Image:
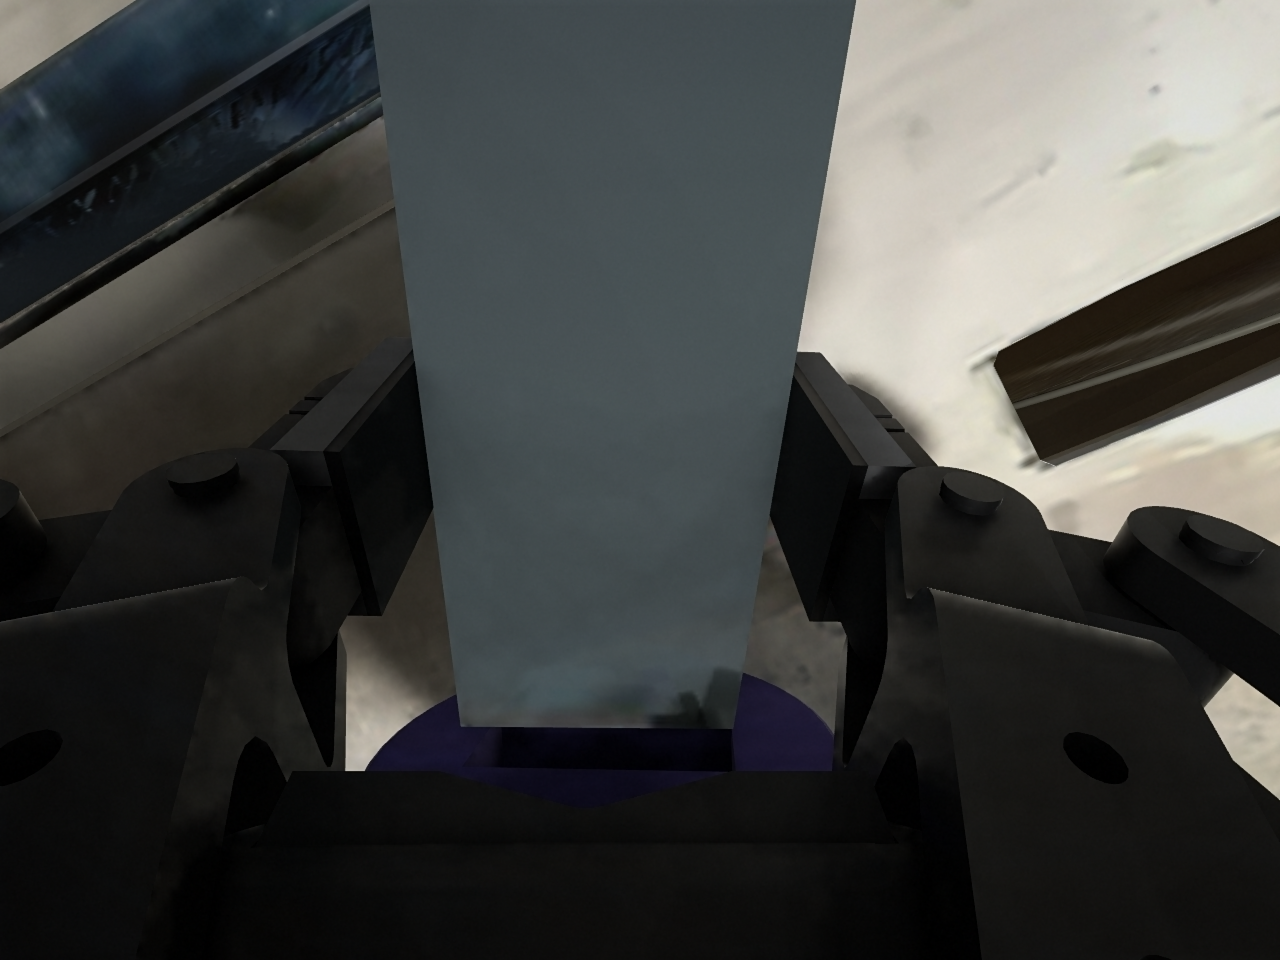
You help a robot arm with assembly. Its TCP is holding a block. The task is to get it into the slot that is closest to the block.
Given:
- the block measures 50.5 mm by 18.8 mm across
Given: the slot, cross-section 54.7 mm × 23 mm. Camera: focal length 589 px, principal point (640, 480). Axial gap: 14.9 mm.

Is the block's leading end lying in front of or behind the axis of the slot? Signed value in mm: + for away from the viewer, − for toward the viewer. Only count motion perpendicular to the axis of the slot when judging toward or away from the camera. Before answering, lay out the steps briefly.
Leading end at (600, 688), slot at (604, 739)
Gap along the axis ≈ 14.9 mm
Pushed straight in, it lands at (603, 760)
Its miss has a component of 21.2 px toward the viewer
Scale that way ≈ 2.5 px/mm
Offset = 21.2 / 2.5 = 8.5 mm
So: -8.5
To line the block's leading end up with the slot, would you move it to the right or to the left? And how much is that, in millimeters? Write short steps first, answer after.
Leading end at (600, 688), slot at (604, 739)
Gap along the axis ≈ 14.9 mm
Pushed straight in, it lands at (603, 760)
Its miss has a component of 2.5 px to the left
Scale that way ≈ 4.81 px/mm
Offset = 2.5 / 4.81 = 0.5 mm
So: Right, 0.5 mm
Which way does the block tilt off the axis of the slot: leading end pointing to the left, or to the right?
Left
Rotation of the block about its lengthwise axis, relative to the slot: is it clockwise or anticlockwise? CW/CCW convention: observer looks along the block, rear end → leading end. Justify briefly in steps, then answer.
Across its leading end, its midline runs from (472, 687) to (725, 690)
Matched to the slot, that would run from (477, 674) to (726, 703)
So it's rolled about 8° anticlockwise
So: Anticlockwise
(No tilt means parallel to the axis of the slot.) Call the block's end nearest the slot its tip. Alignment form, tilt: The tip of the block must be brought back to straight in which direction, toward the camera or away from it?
The tip must be brought back 23° toward the camera.
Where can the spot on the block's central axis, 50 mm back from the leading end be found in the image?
(605, 462)
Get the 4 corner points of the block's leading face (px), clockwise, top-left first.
(482, 653), (718, 656), (733, 728), (460, 726)
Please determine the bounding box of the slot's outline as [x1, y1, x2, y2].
[461, 713, 735, 771]
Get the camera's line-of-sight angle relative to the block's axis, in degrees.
44°
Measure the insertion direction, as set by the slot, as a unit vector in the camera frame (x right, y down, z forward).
[0.04, 1.00, 0.07]
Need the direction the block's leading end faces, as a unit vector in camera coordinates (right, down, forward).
[-0.05, 0.89, 0.45]
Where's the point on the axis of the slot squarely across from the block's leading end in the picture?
(601, 672)
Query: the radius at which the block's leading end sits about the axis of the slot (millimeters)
8.5 mm
